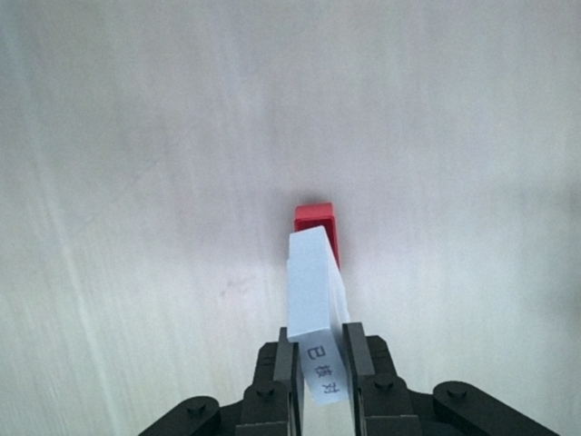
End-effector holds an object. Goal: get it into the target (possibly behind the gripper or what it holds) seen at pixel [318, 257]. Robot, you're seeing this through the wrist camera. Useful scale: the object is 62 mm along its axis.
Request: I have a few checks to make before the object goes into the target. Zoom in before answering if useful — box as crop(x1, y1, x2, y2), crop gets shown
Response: crop(150, 166, 420, 436)
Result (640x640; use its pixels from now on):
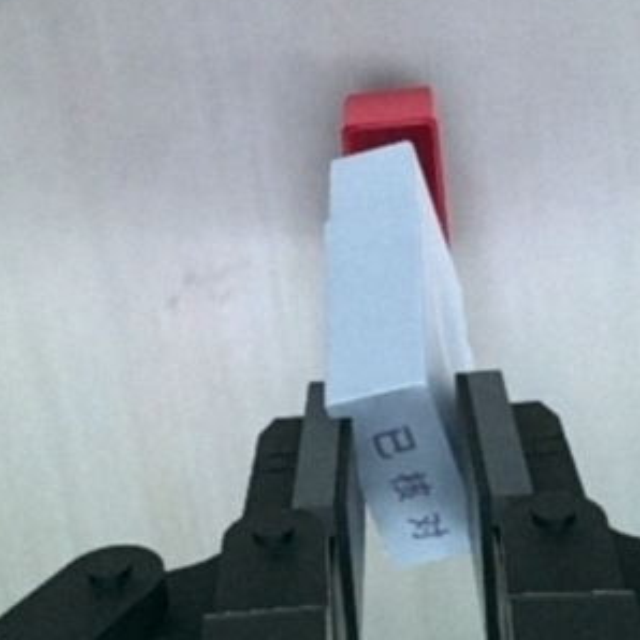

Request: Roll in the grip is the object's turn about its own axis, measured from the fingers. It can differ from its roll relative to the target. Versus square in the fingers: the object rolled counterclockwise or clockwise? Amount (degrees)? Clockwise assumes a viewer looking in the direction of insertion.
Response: counterclockwise, 13°

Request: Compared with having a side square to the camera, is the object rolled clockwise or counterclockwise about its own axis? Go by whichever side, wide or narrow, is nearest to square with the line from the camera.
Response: counterclockwise

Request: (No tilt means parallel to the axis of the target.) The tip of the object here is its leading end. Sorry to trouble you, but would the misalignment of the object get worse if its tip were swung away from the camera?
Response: No

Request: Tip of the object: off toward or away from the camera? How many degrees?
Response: Toward, 13°

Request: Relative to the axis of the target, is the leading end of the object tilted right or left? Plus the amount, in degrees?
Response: left, 1°

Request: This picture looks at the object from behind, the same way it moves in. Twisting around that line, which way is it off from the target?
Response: Counterclockwise.

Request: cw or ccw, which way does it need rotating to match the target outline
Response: cw
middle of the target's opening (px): [398, 216]
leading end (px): [397, 227]
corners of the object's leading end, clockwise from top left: [329, 161], [410, 139], [462, 290], [385, 309]
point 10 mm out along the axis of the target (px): [399, 236]
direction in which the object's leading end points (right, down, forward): [0.02, -0.50, 0.87]
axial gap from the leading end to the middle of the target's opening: 5 mm
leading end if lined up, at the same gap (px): [399, 226]
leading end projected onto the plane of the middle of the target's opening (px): [397, 217]
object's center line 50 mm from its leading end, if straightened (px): [400, 355]
